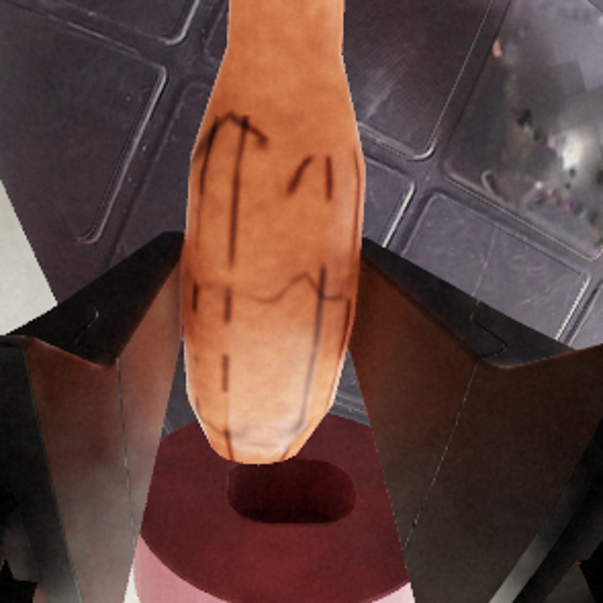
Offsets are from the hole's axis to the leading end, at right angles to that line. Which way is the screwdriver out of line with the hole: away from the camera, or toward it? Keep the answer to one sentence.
It is out of line toward the camera.
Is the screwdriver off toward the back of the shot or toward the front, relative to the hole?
Toward the front
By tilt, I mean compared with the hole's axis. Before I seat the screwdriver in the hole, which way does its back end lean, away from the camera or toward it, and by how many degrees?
Toward the camera, by 10 degrees.
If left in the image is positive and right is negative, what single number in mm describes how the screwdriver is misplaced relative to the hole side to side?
+10 mm
